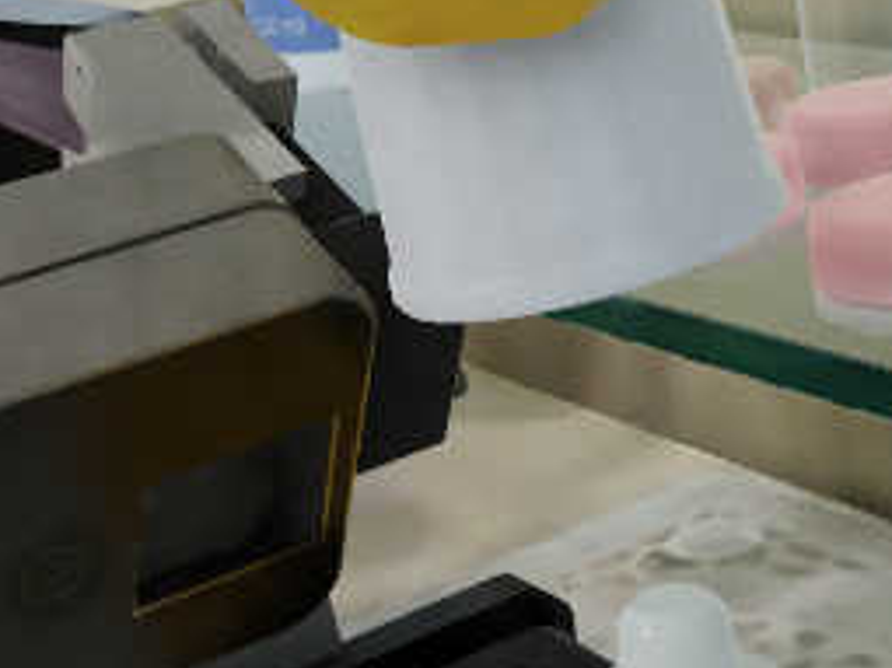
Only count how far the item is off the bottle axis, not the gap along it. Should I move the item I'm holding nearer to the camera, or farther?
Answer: I should move it nearer.

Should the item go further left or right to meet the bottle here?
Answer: right

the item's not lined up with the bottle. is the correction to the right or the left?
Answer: to the right

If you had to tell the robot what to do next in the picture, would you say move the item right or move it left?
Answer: I'd say move it right.

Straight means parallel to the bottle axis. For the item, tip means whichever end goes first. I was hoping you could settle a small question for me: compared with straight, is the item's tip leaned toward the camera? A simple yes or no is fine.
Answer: Yes

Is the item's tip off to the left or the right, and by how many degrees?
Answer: The right, 6°

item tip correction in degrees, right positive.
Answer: -6

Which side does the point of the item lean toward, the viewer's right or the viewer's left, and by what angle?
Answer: The viewer's right, 6°
